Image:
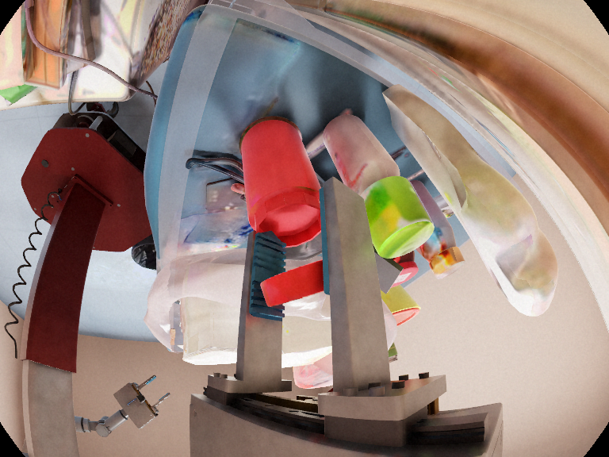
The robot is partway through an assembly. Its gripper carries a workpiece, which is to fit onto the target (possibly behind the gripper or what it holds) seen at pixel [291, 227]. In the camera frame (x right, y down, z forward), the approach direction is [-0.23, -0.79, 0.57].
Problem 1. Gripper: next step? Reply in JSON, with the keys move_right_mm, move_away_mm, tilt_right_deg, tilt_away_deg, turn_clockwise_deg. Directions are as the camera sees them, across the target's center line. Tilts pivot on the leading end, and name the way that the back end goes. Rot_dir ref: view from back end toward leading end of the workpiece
{"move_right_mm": -2.6, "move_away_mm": 7.4, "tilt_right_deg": -3, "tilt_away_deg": -21, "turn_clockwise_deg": 0}
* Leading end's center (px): [307, 268]
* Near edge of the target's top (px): [285, 204]
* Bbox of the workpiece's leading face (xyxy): [259, 251, 355, 283]
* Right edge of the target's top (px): [326, 218]
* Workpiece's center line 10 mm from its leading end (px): [314, 288]
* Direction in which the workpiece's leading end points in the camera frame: [-0.31, -0.92, 0.24]
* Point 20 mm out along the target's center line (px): [299, 257]
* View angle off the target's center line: 54.1°
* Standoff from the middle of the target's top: 31.1 mm
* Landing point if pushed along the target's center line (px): [294, 218]
